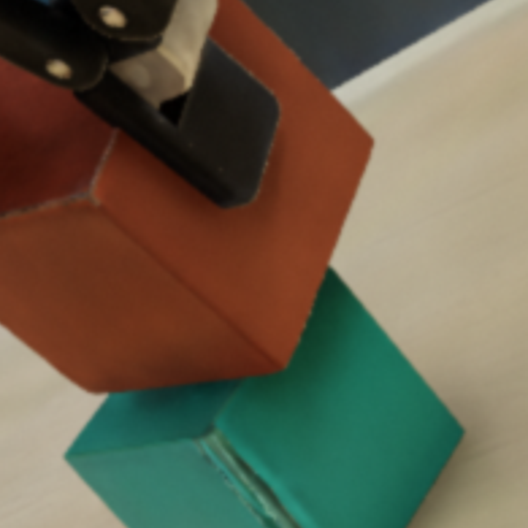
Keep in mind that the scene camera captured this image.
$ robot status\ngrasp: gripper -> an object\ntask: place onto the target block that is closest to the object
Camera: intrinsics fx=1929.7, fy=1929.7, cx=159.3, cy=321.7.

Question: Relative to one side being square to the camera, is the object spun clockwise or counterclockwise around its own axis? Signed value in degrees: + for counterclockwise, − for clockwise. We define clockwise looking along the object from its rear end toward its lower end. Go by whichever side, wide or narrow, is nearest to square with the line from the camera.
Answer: +34.6

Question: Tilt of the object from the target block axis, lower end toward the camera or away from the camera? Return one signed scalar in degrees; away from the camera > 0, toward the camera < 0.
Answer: +12.3

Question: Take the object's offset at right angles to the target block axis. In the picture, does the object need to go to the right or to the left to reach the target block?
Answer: It needs to go to the left.

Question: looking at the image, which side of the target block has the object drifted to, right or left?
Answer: right

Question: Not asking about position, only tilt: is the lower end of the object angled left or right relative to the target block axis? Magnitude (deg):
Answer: 6.2 deg right

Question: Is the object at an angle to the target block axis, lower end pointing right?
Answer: Yes

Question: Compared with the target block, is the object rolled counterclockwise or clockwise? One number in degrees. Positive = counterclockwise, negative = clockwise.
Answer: +3.6

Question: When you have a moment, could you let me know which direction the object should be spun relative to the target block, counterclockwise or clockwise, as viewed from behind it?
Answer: Clockwise

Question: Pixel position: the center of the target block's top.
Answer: (193,359)

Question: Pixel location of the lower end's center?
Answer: (231,271)

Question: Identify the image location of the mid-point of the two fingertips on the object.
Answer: (157,198)

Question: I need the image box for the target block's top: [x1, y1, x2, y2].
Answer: [58, 256, 332, 458]

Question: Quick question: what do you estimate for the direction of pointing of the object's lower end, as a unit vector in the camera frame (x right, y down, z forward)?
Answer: [0.65, 0.56, 0.52]

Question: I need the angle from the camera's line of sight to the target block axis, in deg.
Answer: 69.3

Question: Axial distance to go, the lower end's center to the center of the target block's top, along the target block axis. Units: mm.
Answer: 8.1 mm

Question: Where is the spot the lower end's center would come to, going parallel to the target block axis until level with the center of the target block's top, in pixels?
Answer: (259,303)

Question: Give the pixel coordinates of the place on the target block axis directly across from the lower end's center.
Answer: (165,328)
